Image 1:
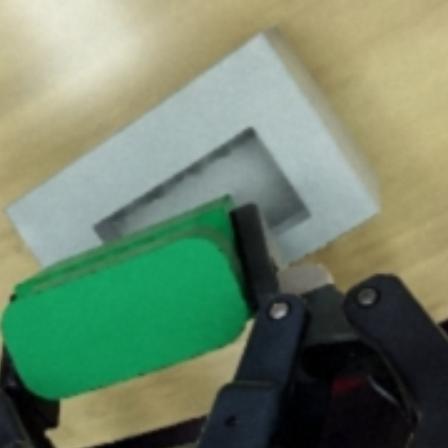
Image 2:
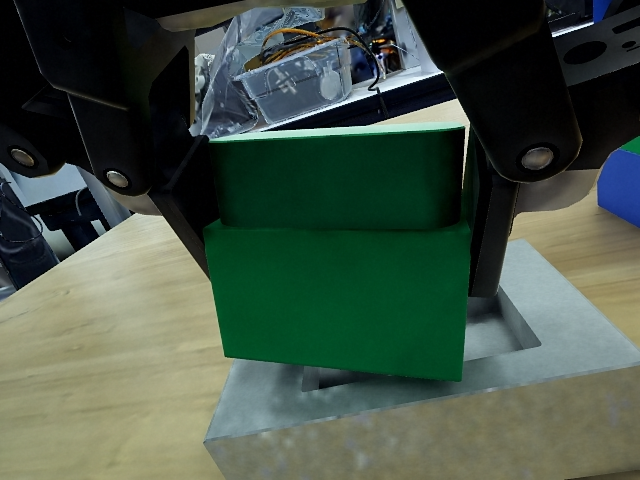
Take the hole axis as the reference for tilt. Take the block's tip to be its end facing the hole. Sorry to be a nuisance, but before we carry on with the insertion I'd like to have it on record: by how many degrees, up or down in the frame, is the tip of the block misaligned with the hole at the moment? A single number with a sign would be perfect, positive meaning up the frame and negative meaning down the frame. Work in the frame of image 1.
-12°
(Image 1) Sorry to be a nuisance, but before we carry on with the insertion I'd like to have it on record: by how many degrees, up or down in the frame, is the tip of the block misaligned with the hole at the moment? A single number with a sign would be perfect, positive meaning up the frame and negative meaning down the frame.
-12°
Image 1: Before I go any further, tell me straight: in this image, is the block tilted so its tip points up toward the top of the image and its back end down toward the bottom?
No
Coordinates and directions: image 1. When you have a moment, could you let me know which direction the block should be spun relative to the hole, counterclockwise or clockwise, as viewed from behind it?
Counterclockwise
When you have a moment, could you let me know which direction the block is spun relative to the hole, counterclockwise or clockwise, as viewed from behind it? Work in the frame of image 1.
Clockwise
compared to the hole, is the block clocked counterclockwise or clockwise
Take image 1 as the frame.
clockwise
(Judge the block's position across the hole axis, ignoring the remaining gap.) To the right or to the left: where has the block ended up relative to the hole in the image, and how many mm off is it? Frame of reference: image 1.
To the left, 10.2 mm
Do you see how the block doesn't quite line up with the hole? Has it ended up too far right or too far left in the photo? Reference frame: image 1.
It's ended up too far left.
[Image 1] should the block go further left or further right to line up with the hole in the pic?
further right
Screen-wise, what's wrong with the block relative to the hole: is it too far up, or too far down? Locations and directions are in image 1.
It's too far down on the screen.
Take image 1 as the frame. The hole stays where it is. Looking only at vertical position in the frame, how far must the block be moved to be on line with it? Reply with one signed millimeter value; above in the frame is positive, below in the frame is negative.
+15.8 mm
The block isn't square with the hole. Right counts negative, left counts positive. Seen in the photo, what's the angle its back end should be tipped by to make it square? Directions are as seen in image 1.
8°
